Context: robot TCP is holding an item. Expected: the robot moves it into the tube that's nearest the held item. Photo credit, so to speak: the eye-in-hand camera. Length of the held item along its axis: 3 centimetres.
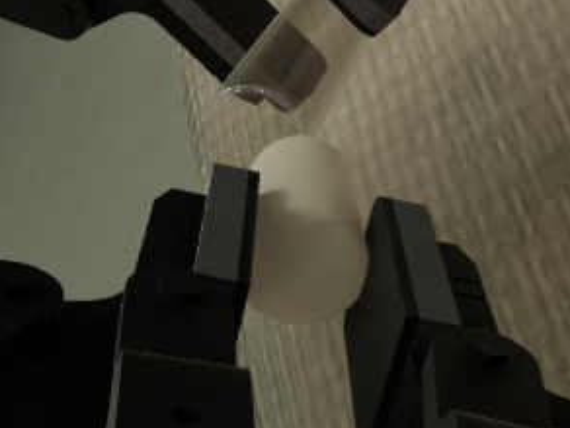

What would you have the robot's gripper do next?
Swing the item's back end 15° to the left and 4° toward the bottom of the picture, pivoting on its leading end. Shift the item 13.9 mm to the left and 3.8 mm toward the bottom of the picture. Then push it straight in.
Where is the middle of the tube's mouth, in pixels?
[250, 138]
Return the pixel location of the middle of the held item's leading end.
[299, 179]
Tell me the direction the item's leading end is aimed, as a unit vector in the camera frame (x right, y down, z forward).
[0.08, -0.44, 0.89]
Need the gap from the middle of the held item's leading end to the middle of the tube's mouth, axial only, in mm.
18.8
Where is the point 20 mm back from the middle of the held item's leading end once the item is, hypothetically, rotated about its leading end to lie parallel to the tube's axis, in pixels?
[264, 240]
